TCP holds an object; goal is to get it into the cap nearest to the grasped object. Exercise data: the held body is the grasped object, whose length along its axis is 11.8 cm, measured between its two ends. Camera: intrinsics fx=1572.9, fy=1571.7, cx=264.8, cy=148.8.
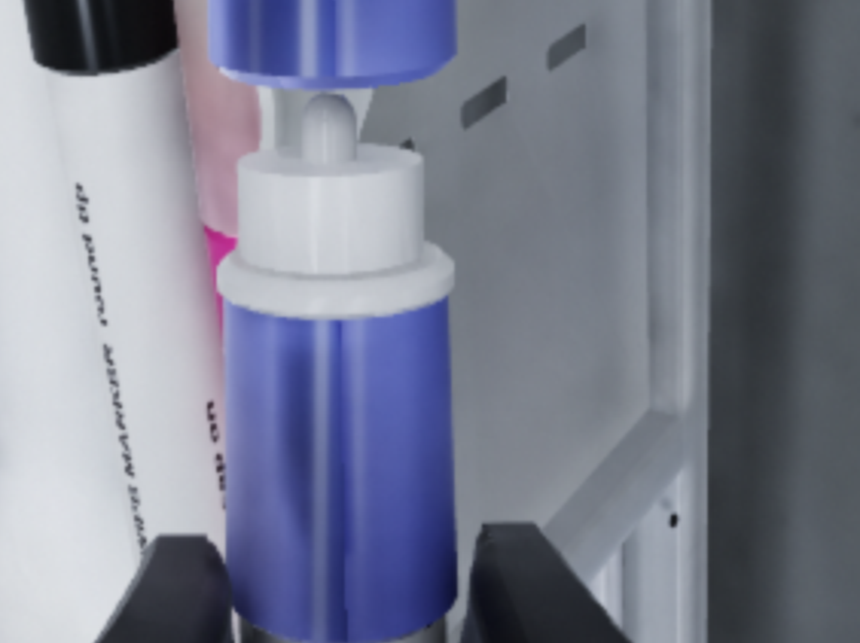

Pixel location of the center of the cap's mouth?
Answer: (333,67)
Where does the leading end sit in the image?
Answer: (328,92)
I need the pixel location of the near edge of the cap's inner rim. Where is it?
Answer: (334,88)
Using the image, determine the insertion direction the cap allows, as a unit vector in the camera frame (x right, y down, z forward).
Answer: [-0.03, -0.97, -0.24]
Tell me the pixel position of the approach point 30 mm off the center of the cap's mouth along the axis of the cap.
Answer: (342,457)
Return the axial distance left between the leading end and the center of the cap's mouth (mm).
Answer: 2.0
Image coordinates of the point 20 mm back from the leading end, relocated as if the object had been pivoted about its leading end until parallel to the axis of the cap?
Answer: (334,353)
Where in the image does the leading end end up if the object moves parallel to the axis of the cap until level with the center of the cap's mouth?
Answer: (327,65)
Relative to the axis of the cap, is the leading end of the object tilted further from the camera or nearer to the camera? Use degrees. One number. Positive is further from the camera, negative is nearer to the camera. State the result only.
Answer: 4
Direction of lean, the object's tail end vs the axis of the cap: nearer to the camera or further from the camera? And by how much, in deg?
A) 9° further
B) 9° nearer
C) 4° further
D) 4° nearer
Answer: D
